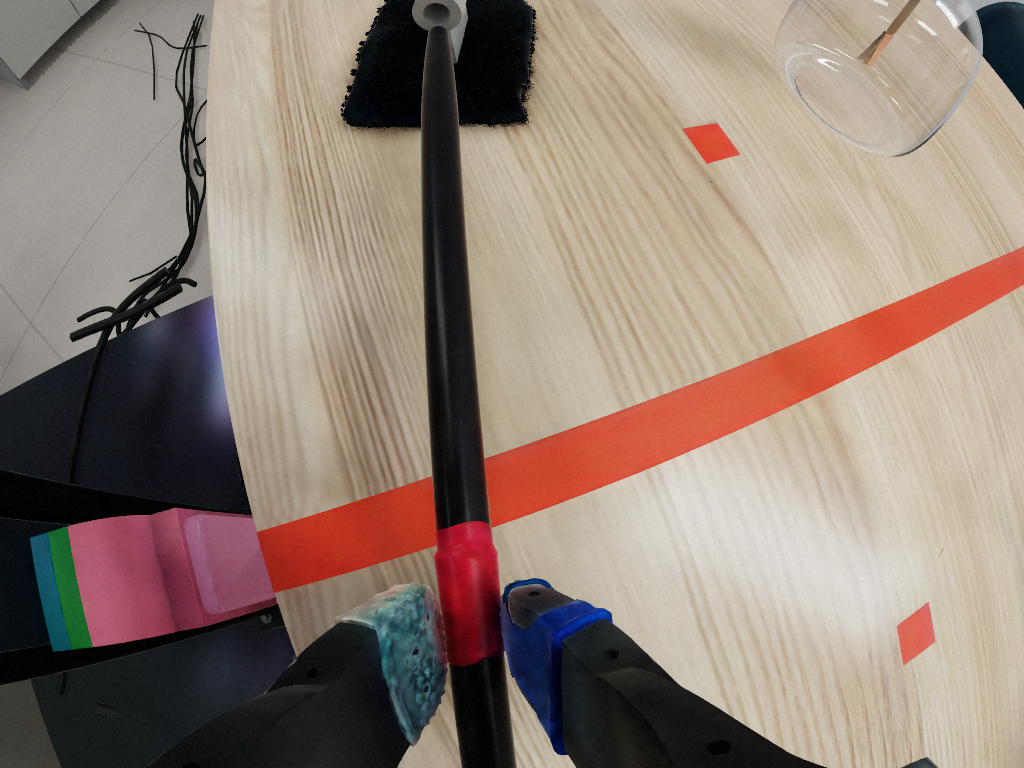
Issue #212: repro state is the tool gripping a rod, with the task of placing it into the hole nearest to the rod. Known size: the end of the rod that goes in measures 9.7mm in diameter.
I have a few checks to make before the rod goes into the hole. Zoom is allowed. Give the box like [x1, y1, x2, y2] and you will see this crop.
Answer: [370, 0, 490, 120]
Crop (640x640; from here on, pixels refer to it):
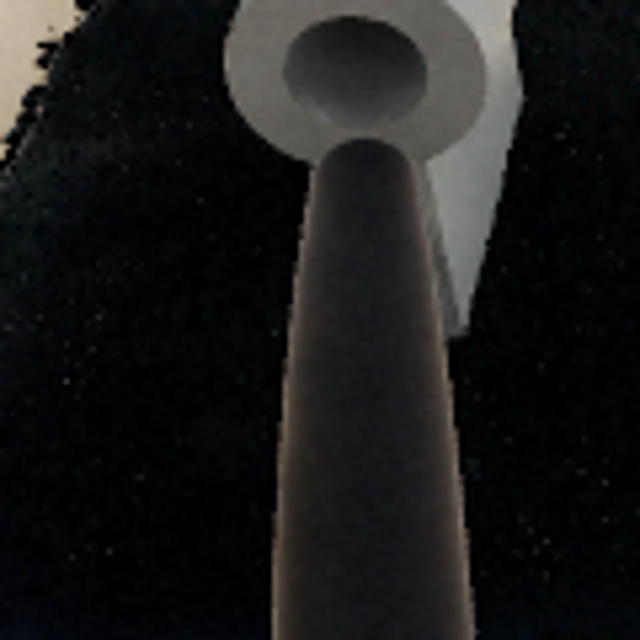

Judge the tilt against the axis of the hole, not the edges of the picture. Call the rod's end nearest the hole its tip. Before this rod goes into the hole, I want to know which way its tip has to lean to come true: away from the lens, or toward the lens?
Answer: Toward the lens

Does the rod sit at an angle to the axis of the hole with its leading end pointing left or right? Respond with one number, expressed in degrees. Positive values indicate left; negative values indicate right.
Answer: 9

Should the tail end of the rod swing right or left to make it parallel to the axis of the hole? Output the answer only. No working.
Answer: left

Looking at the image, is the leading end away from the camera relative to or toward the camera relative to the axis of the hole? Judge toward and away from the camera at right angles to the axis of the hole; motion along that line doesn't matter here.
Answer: away

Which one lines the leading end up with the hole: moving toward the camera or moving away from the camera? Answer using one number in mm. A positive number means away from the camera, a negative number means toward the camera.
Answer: -1.8
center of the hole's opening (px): (355, 73)
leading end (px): (363, 164)
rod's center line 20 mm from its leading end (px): (364, 314)
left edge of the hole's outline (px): (284, 56)
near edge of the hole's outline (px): (373, 19)
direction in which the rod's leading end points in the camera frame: [-0.10, -0.94, 0.31]
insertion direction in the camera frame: [0.08, -0.96, 0.27]
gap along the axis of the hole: 8.6 mm
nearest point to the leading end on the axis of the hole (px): (333, 136)
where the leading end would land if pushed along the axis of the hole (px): (383, 100)
